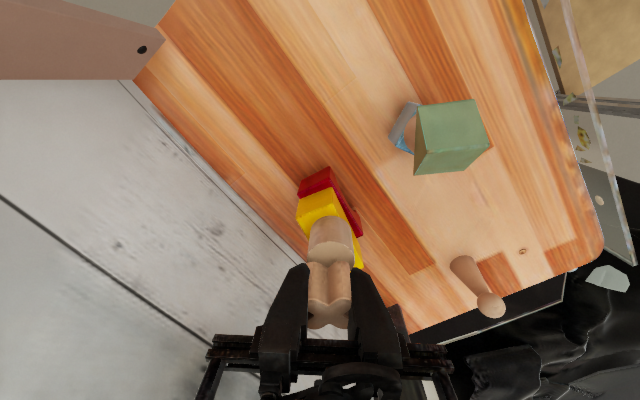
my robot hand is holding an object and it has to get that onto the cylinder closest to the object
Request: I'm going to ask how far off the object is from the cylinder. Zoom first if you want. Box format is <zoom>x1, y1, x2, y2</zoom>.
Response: <zoom>250, 220, 360, 330</zoom>
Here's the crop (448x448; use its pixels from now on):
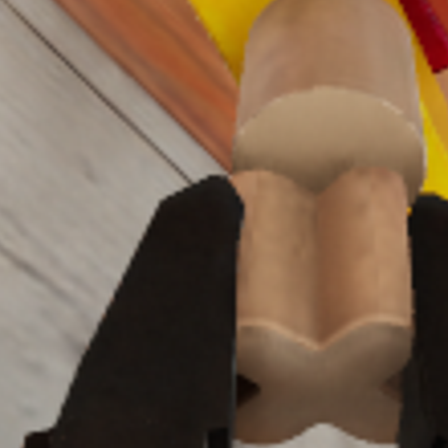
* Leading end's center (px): (318, 231)
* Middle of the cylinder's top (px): (329, 168)
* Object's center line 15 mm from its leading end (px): (318, 319)
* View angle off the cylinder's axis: 41°
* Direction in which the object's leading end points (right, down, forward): [0.02, -0.52, 0.85]
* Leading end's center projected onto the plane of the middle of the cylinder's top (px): (318, 224)
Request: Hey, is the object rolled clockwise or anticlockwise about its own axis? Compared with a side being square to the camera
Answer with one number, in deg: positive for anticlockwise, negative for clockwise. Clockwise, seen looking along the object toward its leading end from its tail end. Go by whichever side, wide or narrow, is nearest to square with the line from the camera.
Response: +3
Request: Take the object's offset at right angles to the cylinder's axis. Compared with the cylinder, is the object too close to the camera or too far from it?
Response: Too far
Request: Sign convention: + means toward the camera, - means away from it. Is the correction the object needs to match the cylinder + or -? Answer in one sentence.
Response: The correction is +.
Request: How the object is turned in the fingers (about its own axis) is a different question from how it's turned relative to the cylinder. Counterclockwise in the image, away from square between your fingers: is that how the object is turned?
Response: Yes
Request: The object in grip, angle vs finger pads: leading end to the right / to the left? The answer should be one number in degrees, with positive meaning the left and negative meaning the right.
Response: 0
